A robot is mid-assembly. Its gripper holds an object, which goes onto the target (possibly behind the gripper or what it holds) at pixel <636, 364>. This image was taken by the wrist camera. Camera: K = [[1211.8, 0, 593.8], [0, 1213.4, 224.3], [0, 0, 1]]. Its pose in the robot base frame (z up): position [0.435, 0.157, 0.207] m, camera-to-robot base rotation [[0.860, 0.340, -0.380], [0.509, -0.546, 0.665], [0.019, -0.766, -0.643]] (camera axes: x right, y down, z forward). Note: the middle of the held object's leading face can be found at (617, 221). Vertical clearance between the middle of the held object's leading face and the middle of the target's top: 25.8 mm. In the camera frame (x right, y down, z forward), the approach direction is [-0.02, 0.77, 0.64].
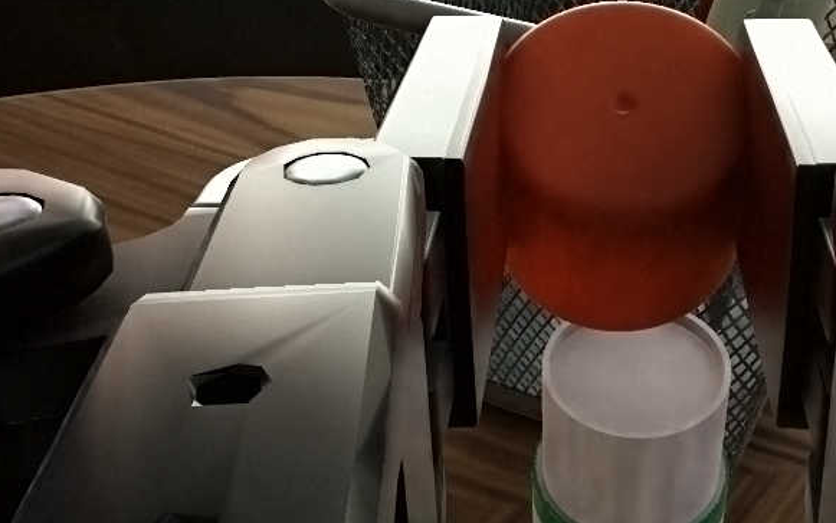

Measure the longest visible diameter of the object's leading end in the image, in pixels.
245 px

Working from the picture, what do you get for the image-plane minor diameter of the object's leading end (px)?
212 px

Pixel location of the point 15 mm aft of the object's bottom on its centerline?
(621, 142)

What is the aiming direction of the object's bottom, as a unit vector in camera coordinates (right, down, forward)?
[-0.01, 0.50, 0.87]

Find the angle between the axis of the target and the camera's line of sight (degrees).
44 deg

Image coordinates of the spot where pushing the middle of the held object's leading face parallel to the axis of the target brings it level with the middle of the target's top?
(611, 385)

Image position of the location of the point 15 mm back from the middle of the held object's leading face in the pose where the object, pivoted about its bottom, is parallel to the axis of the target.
(622, 104)

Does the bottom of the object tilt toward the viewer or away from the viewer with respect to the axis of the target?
away

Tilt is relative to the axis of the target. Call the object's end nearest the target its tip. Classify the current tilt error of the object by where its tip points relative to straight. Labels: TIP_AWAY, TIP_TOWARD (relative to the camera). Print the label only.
TIP_AWAY

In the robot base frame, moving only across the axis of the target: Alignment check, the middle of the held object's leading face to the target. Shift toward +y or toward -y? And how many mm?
+y, 4.7 mm

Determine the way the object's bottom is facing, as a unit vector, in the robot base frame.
[-0.16, 0.30, -0.94]

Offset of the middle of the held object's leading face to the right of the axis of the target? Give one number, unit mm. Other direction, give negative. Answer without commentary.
-3.0

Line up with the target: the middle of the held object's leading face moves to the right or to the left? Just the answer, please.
right

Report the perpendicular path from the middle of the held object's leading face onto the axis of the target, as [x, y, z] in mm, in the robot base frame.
[0.9, 4.7, 0.0]

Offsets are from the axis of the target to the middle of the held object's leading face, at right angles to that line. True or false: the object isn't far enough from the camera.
True

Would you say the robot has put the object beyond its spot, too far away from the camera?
No

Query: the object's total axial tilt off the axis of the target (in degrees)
20 deg
